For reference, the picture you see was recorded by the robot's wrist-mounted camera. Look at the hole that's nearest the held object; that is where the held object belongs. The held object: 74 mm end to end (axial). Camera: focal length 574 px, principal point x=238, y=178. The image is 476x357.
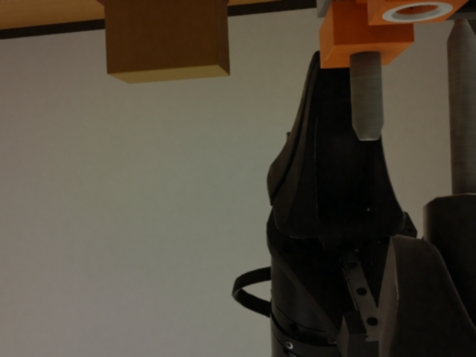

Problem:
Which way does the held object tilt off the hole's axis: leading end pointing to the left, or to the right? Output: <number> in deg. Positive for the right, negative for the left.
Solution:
+1
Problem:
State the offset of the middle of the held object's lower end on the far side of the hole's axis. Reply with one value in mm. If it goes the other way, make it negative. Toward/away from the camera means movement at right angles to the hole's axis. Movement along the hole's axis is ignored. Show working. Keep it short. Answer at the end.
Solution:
Leading end at x=460, y=19, hole at x=416, y=12
Gap along the axis ≈ 2.9 mm
Pushed straight in, it lands at x=460, y=5
Its miss has a component of 0.9 px nearer to the camera
Scale that way ≈ 1.24 px/mm
Offset = 0.9 / 1.24 = 0.7 mm
=> -0.7
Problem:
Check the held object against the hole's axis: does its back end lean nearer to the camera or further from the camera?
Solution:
Nearer
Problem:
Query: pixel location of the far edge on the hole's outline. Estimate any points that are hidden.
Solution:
x=417, y=18
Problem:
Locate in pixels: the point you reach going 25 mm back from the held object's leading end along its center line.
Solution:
x=465, y=129
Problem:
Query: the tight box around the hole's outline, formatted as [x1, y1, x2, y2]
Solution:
[393, 5, 441, 19]
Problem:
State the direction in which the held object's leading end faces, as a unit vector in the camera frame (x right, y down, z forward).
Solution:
[0.05, -0.97, 0.23]
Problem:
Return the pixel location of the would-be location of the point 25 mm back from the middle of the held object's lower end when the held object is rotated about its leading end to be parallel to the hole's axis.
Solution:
x=466, y=135
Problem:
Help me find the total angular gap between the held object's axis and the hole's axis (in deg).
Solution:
14
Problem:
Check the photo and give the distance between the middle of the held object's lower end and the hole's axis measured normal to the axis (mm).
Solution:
9.0
